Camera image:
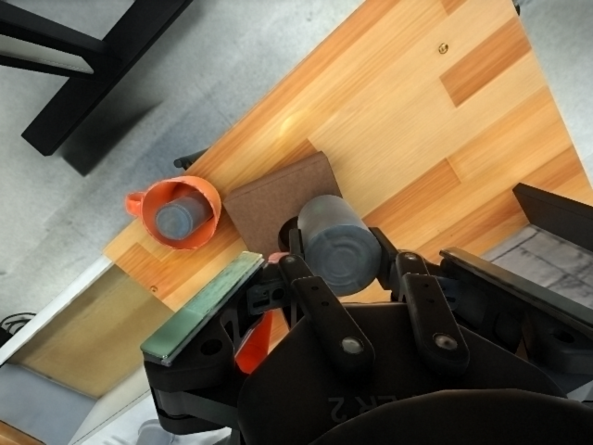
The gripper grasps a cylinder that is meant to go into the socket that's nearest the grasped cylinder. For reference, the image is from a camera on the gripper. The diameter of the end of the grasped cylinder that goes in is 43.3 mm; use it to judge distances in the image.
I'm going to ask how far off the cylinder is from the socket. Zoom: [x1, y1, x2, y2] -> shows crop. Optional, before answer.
[240, 130, 430, 320]
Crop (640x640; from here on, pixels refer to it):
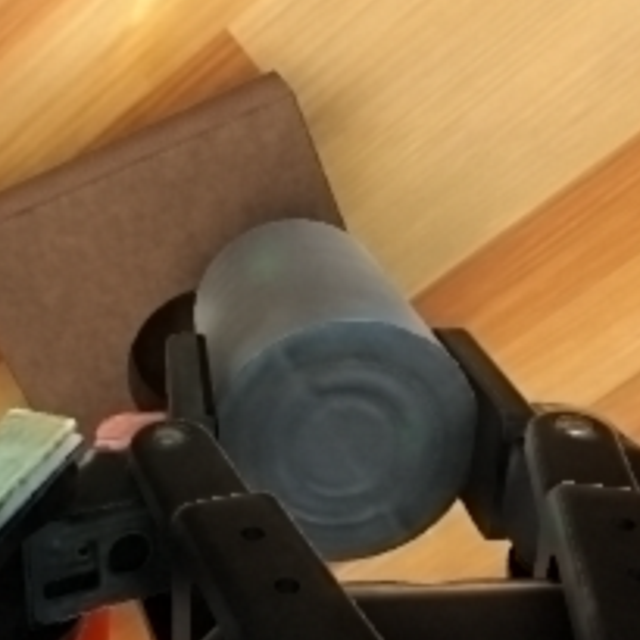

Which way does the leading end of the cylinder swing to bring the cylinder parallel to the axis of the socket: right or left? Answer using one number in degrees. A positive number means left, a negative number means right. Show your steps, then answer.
Leading end at (291, 313)
50 mm back along its center line: (331, 414)
If it were straight, that would be at (327, 420)
The difference has a component of 5.4 px right
At about 5.87 px/mm, that's 5.4 / 5.87 = 0.9 mm
Its rear end leans asin(0.9 / 50) = 1° that way, so its leading end points left
So: -1

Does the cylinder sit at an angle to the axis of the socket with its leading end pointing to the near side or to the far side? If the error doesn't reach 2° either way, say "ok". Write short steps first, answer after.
If it were straight, the cylinder would be seen about 23° from end-on
It's seen about 22° from end-on
Its rear end leans 23 - 22 = 1° to the near side, so its leading end points to the far side
So: ok

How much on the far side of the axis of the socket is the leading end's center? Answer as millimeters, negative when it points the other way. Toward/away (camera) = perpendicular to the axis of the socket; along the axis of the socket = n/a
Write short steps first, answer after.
Leading end at (291, 313), socket at (219, 372)
Gap along the axis ≈ 12.3 mm
Pushed straight in, it lands at (284, 293)
Its miss has a component of 63.4 px to the near side
Scale that way ≈ 3.84 px/mm
Offset = 63.4 / 3.84 = 16.5 mm
So: -16.5
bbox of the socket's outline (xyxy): [127, 286, 310, 452]
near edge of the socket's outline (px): (199, 288)
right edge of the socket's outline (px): (310, 353)
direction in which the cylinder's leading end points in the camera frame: [-0.04, -0.35, 0.94]
